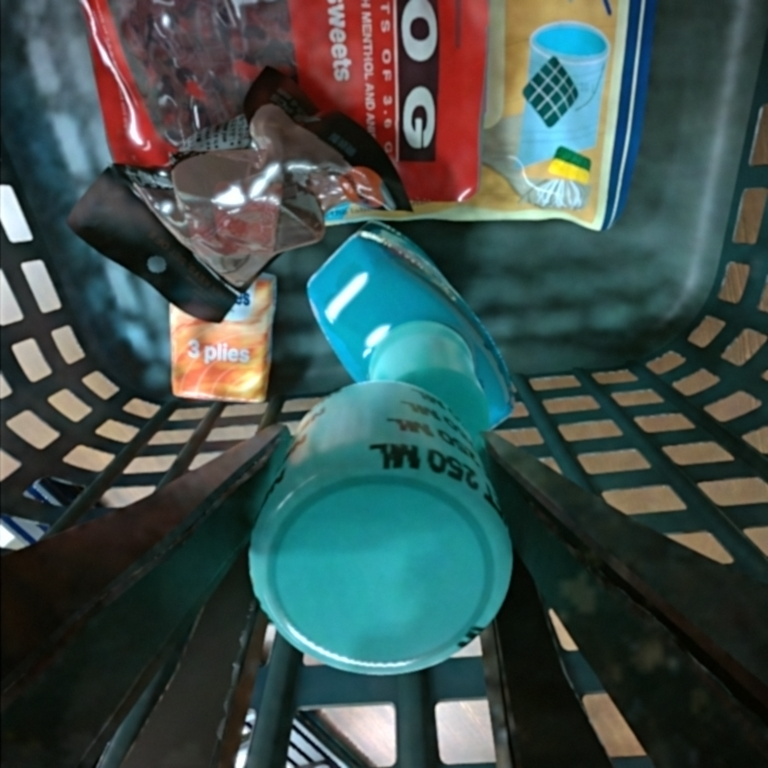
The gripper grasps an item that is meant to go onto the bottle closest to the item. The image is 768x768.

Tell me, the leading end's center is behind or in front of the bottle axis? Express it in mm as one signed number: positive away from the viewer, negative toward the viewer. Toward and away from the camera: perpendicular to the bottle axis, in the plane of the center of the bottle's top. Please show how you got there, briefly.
Leading end at x=381, y=466, bottle at x=431, y=425
Gap along the axis ≈ 10.8 mm
Pushed straight on, it lands at x=382, y=436
Its miss has a component of 6.8 px away from the viewer
Scale that way ≈ 4.24 px/mm
Offset = 6.8 / 4.24 = 1.6 mm
So: 1.6
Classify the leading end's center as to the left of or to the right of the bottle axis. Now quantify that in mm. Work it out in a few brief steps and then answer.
Leading end at x=381, y=466, bottle at x=431, y=425
Gap along the axis ≈ 10.8 mm
Pushed straight on, it lands at x=382, y=436
Its miss has a component of 50.0 px to the left
Scale that way ≈ 4.89 px/mm
Offset = 50.0 / 4.89 = 10.2 mm
So: 10.2 mm left
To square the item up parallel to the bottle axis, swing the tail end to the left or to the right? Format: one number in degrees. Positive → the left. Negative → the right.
1
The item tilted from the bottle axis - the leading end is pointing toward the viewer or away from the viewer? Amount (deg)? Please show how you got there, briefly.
Leading end at x=381, y=466
20 mm back along its center line: x=381, y=534
If it were straight, that would be at x=380, y=552
The difference has a component of 17.5 px toward the viewer
At about 5.6 px/mm, that's 17.5 / 5.6 = 3.1 mm
Its tail end leans asin(3.1 / 20) = 9° that way, so its leading end points away from the viewer
So: 9 degrees away
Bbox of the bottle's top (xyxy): [373, 370, 491, 473]
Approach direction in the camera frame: [0.01, -0.40, 0.91]
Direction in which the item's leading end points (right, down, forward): [0.00, -0.25, 0.97]
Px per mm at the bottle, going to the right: 4.9
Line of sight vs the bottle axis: 30 degrees
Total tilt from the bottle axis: 9 degrees
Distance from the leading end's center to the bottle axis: 10.4 mm
